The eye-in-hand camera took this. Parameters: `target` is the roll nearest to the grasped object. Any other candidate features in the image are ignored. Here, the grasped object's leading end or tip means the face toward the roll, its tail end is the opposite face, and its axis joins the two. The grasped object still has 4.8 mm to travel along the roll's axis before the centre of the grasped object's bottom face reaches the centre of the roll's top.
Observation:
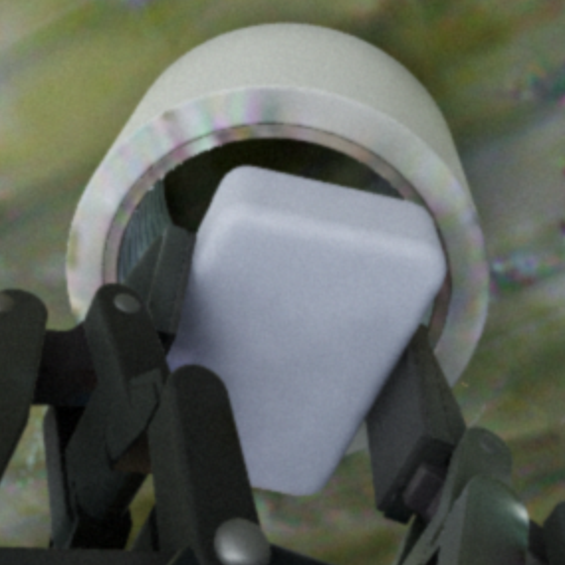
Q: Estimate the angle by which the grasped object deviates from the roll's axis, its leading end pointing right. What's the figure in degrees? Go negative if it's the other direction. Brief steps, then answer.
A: Leading end at [277, 301]
20 mm back along its center line: [275, 355]
If it were straight, that would be at [270, 355]
The difference has a component of 5.4 px right
At about 4.86 px/mm, that's 5.4 / 4.86 = 1.1 mm
Its tail end leans asin(1.1 / 20) = 3° that way, so its leading end points left
So: -3

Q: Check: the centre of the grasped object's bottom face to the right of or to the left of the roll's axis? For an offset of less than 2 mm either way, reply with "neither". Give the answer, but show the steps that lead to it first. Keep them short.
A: Leading end at [277, 301], roll at [275, 287]
Gap along the axis ≈ 4.8 mm
Pushed straight on, it lands at [278, 289]
Its miss has a component of 3.4 px right
Scale that way ≈ 4.29 px/mm
Offset = 3.4 / 4.29 = 0.8 mm
So: neither
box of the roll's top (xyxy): [66, 86, 491, 465]
